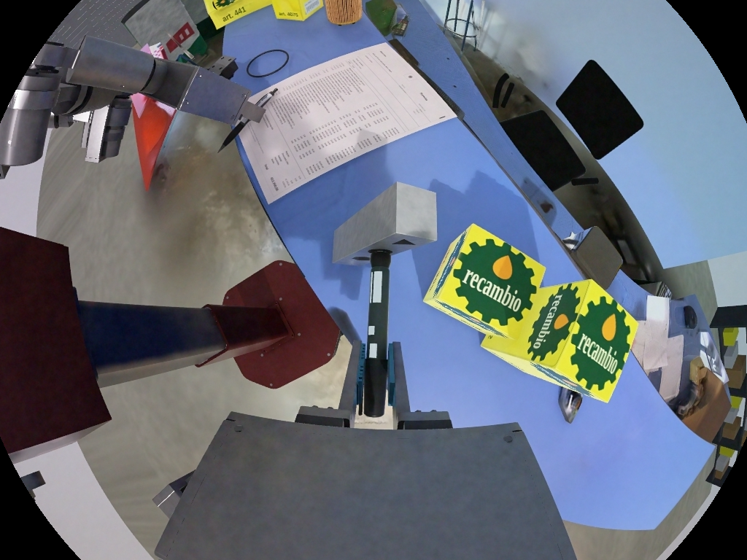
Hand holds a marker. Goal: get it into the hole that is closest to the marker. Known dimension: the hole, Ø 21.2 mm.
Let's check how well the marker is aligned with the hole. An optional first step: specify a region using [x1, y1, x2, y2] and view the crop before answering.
[320, 230, 430, 340]
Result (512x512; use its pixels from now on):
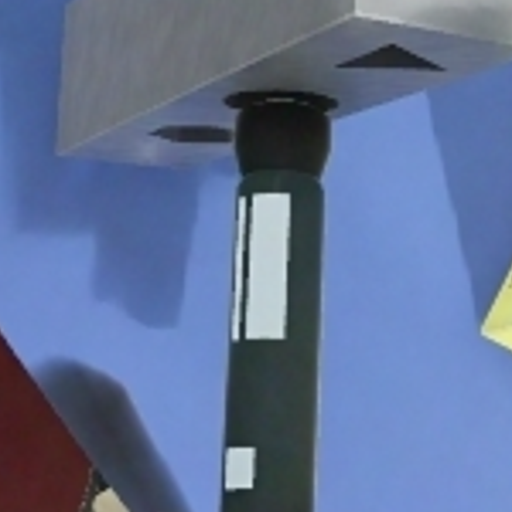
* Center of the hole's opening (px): (280, 102)
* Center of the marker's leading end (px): (283, 111)
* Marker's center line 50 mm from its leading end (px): (272, 384)
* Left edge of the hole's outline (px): (221, 100)
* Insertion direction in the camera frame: [0.04, -0.99, 0.11]
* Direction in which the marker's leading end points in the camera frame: [0.04, -0.96, 0.28]
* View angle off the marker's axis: 68°
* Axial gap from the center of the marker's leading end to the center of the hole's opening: 1.5 mm
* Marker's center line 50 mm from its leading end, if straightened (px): (274, 388)
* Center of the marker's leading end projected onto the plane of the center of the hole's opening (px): (284, 103)
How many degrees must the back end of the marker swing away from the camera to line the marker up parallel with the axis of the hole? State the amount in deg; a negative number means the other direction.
10
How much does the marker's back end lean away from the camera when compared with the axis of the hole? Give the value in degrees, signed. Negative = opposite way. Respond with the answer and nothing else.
-10
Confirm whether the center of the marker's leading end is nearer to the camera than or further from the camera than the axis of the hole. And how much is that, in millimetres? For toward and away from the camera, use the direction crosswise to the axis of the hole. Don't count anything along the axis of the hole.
Unclear from this view: somewhere between 2.0 mm nearer and 11.0 mm further. A closer look or another angle would help.
